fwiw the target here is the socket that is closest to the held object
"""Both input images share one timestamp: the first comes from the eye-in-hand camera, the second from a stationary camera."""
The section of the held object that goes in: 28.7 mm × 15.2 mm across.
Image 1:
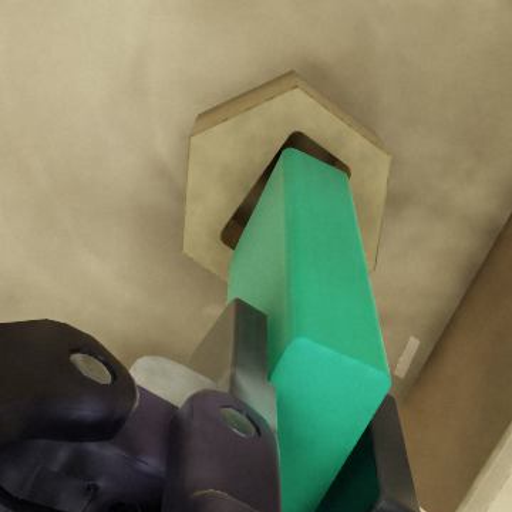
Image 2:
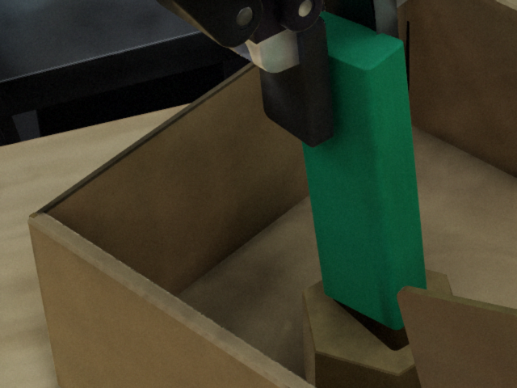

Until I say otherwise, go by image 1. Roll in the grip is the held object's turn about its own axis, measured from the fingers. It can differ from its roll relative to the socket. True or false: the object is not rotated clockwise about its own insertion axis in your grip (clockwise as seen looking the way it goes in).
True
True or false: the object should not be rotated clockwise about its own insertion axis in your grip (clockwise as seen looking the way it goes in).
False
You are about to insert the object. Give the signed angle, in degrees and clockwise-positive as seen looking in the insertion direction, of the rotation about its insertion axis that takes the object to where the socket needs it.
+10°
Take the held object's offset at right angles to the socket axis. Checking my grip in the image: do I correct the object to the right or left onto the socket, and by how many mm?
Left, 0.7 mm
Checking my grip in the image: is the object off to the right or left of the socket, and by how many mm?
Right, 0.7 mm
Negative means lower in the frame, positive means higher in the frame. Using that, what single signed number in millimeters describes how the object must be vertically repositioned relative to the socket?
+1.8 mm
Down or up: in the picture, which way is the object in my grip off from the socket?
down
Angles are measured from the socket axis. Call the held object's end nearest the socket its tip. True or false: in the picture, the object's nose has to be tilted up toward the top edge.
False
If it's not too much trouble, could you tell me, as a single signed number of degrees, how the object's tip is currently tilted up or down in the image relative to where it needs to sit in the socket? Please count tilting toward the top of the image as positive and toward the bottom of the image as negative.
+6°
